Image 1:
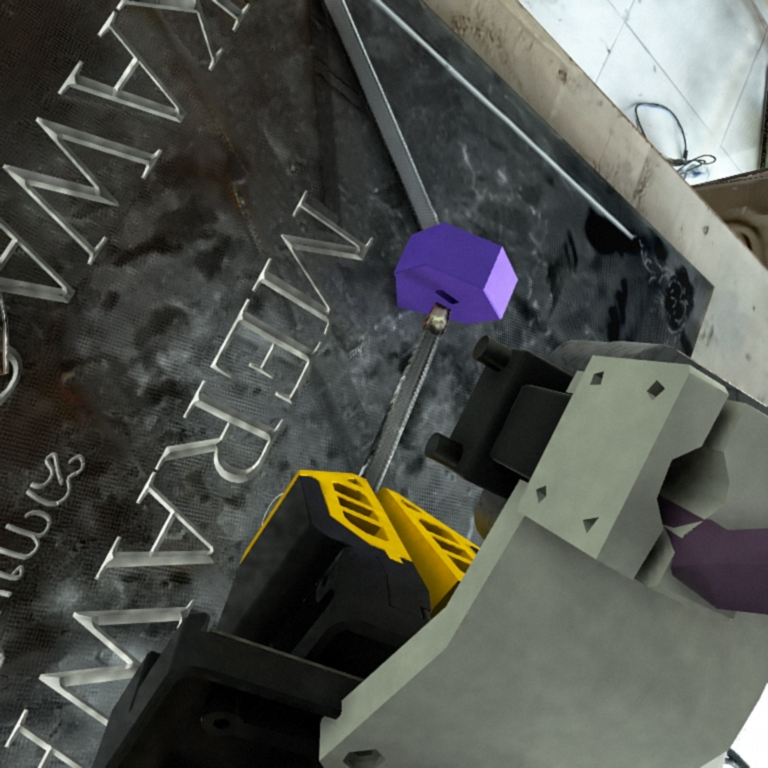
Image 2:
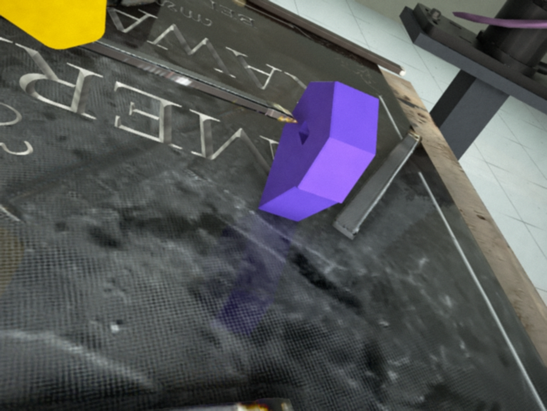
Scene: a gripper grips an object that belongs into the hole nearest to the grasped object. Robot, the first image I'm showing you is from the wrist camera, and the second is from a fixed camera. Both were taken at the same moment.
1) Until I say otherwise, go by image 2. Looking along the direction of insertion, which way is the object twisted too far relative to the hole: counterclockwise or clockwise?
counterclockwise
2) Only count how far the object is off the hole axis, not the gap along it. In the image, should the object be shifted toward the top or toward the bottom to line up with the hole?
Toward the bottom
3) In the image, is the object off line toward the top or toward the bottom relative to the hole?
Toward the top
